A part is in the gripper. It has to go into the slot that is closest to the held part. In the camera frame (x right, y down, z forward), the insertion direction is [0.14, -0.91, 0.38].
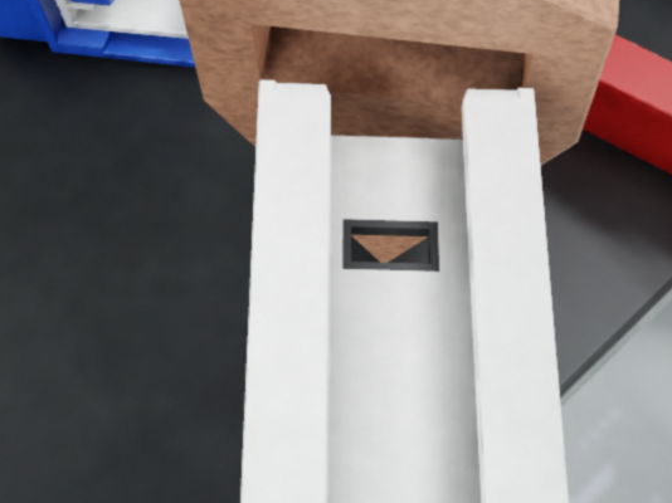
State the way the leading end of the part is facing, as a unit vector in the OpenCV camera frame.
[0.01, -0.87, 0.49]
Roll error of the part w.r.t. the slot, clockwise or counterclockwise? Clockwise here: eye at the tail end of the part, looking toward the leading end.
Clockwise
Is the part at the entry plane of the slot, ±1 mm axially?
No
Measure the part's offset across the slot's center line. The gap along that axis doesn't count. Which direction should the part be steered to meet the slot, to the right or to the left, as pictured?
It should be steered to the left.
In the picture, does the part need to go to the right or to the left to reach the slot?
It needs to go to the left.
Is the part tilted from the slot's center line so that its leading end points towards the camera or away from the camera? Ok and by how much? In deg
Away, 7 degrees
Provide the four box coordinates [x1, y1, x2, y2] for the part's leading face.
[259, 78, 534, 148]
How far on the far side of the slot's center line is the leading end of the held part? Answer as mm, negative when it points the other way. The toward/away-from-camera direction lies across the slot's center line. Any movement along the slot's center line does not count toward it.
0
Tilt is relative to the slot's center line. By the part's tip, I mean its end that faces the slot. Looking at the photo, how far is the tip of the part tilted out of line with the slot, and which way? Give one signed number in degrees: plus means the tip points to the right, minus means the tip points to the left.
-7°
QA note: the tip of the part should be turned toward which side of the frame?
Right
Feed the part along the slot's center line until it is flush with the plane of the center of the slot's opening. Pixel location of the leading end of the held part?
(398, 70)
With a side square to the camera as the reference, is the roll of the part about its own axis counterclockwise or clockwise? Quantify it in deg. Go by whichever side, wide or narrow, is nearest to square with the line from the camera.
Clockwise, 5 degrees
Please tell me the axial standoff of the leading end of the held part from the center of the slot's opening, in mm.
9 mm
